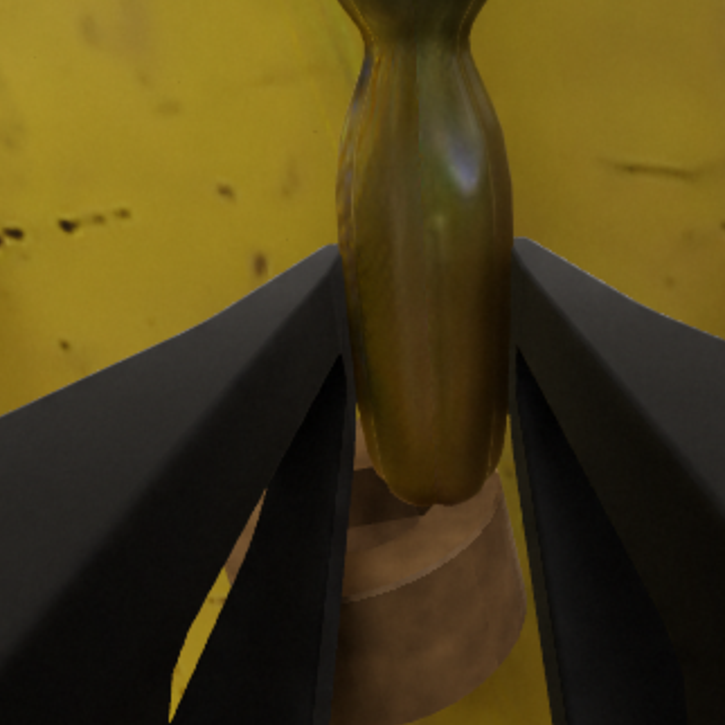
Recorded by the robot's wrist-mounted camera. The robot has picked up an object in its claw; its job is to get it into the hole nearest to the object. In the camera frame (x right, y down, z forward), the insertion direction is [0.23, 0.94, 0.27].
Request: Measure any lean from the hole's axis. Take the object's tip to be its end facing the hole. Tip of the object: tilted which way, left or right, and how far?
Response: 7° to the left
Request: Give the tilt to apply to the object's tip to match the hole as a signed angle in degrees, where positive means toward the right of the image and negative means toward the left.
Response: +7°
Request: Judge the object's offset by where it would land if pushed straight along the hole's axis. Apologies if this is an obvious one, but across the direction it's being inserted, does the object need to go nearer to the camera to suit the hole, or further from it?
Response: further
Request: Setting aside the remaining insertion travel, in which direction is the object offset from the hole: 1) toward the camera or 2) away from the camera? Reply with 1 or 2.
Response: 1
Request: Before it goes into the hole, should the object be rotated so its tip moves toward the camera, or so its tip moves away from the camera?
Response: It should be rotated so its tip moves toward the camera.
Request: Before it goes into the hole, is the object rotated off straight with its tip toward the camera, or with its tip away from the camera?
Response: It's rotated with its tip away from the camera.
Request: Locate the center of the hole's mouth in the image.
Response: [361, 503]
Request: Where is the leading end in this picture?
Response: [438, 481]
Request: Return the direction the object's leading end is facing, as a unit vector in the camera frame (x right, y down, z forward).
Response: [0.07, 0.90, 0.44]
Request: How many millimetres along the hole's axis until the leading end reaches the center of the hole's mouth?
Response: 2 mm
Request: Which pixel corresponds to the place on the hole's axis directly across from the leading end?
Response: [357, 489]
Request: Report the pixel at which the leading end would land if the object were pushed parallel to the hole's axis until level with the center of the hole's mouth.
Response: [441, 495]
